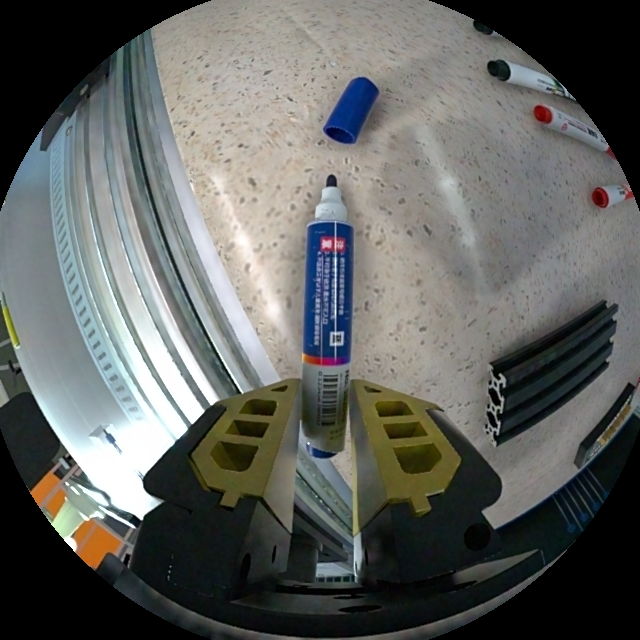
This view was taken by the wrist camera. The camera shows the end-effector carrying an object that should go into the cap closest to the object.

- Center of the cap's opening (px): [339, 135]
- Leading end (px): [331, 174]
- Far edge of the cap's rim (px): [337, 140]
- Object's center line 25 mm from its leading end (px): [330, 229]
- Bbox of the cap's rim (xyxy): [326, 127, 353, 142]
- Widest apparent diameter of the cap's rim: 29 px
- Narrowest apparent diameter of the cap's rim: 12 px
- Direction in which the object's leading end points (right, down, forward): [0.03, -0.99, -0.10]
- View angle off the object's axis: 60°
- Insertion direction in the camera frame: [0.38, -0.88, -0.28]
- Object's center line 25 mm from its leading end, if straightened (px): [308, 227]
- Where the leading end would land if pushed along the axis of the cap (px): [348, 138]
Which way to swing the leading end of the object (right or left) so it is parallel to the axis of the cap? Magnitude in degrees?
19° right
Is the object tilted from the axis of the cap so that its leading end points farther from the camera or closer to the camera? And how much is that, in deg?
15° farther
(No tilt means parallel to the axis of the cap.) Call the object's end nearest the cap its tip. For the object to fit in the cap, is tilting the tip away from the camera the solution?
No
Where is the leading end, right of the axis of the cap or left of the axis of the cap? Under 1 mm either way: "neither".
Right
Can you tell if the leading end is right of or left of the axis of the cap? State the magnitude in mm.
4.2 mm right
